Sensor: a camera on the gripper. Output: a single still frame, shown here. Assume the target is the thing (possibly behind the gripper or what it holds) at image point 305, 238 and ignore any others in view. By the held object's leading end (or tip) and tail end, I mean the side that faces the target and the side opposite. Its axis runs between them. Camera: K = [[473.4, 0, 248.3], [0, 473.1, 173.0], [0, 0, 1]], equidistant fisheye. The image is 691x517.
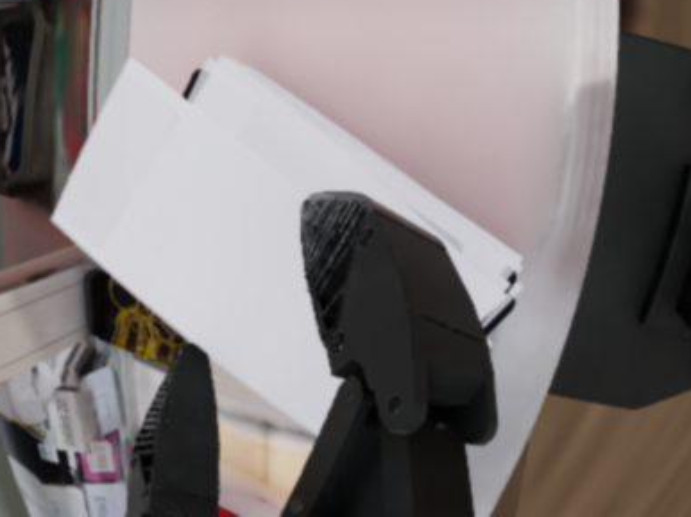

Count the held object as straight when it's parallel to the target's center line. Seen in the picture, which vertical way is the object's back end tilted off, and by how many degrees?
Down, 6°

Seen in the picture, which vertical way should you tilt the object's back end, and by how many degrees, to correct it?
Up, 6°

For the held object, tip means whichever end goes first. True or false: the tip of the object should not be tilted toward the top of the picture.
True

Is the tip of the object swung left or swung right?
It's swung left.

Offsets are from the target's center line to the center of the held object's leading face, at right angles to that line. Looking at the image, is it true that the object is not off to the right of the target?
Yes

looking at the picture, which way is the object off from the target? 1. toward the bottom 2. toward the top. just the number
1

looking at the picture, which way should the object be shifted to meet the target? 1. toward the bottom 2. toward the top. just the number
2

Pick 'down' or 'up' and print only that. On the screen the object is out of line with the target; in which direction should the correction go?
up
